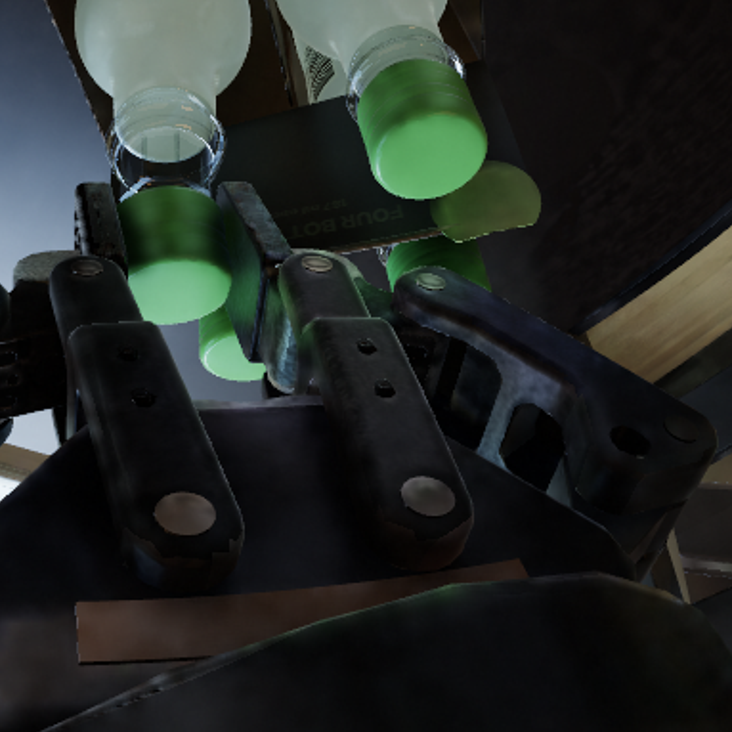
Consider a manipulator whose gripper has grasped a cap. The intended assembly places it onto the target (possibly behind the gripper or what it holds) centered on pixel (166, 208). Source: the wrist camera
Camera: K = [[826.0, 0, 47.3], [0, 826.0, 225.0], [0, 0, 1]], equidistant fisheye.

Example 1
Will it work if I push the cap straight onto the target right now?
Not yet. Tilt the cap's back end 5 deg left and 5 deg closer to the camera, pivoting on its leading end. Then slide it straight on.
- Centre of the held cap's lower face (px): (164, 223)
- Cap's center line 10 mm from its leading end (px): (168, 262)
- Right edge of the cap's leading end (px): (224, 218)
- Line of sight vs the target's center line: 46 deg
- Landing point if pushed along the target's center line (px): (163, 208)
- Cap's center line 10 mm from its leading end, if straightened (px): (164, 259)
